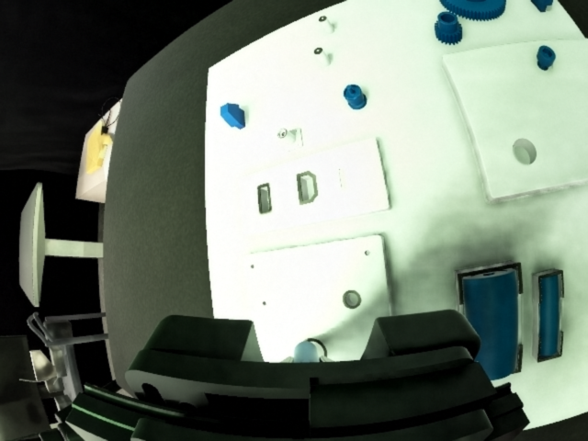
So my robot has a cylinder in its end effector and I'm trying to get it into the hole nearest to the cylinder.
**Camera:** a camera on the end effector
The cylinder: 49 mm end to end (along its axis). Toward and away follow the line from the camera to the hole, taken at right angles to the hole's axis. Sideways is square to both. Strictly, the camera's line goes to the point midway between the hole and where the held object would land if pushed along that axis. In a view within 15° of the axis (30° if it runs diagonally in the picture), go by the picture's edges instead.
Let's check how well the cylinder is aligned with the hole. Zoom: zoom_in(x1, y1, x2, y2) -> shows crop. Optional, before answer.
zoom_in(260, 270, 360, 370)
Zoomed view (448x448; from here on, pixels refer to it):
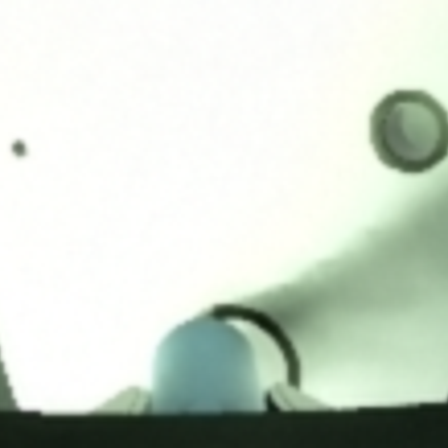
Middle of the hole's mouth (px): (237, 368)
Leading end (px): (204, 365)
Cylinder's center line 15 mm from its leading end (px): (205, 394)
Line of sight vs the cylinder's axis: 16°
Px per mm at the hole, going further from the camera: 5.3
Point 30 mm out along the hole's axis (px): (145, 436)
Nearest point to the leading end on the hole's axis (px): (216, 384)
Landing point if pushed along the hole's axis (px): (225, 350)
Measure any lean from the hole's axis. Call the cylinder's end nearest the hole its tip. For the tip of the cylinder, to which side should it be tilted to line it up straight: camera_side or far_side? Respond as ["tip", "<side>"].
["tip", "camera_side"]
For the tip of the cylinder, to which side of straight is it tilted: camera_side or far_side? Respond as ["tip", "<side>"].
["tip", "far_side"]
